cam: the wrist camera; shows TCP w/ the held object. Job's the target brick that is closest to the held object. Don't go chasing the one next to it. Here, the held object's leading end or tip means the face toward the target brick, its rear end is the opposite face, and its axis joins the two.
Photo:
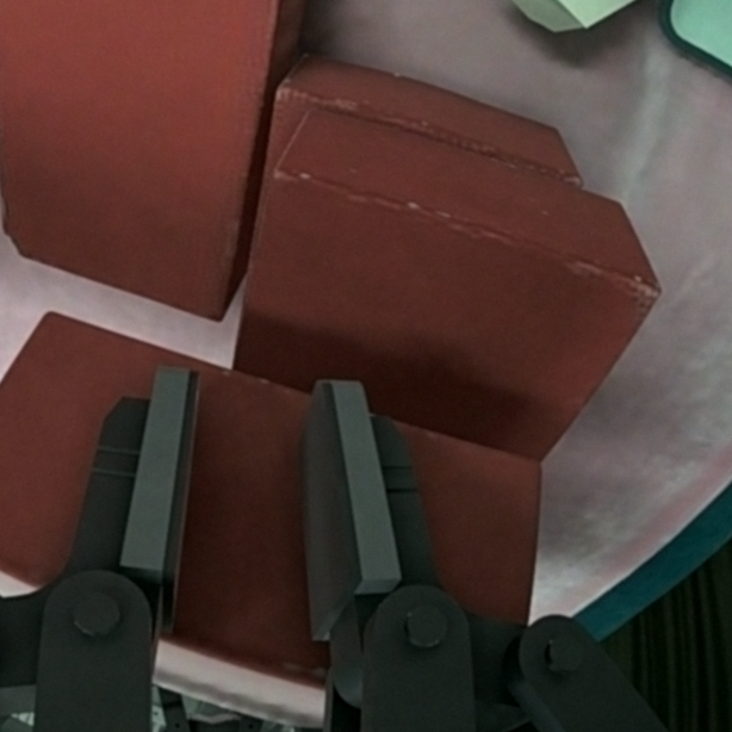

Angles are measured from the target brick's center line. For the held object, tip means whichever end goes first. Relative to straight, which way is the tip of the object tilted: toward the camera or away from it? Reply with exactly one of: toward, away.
toward

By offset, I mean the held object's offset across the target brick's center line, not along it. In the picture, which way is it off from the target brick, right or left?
left

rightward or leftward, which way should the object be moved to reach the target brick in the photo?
rightward

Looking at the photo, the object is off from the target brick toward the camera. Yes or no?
No

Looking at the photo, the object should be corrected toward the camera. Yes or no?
Yes

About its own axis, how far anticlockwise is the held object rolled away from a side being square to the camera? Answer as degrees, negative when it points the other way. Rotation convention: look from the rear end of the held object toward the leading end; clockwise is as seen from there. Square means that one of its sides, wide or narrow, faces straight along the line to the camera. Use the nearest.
0
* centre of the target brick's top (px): [359, 482]
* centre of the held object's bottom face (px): [244, 552]
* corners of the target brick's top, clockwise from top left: [257, 165], [666, 292], [397, 621], [189, 559]
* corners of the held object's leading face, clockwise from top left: [42, 303], [558, 454], [322, 636], [128, 574]
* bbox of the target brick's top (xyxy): [189, 165, 666, 621]
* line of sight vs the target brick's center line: 54 degrees
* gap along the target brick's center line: 39.0 mm
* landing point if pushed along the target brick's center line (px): [272, 471]
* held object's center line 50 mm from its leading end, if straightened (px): [198, 673]
